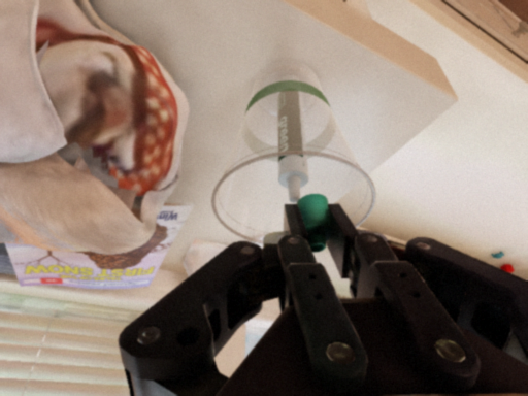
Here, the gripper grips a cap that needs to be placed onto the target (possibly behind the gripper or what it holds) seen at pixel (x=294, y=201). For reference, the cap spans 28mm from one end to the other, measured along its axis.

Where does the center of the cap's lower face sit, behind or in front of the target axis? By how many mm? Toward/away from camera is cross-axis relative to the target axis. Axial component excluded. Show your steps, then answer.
Leading end at x=311, y=202, target at x=294, y=201
Gap along the axis ≈ 2.9 mm
Pushed straight on, it lands at x=311, y=198
Its miss has a component of 2.4 px toward the viewer
Scale that way ≈ 1.05 px/mm
Offset = 2.4 / 1.05 = 2.3 mm
Final answer: 2.3 mm in front

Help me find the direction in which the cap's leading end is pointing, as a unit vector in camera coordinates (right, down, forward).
[0.01, -0.81, 0.59]

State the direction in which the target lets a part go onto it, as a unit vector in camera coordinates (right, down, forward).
[0.01, -0.81, 0.59]

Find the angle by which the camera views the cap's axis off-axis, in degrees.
55

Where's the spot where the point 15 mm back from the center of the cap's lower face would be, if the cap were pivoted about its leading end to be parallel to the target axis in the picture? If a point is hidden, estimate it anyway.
x=313, y=226
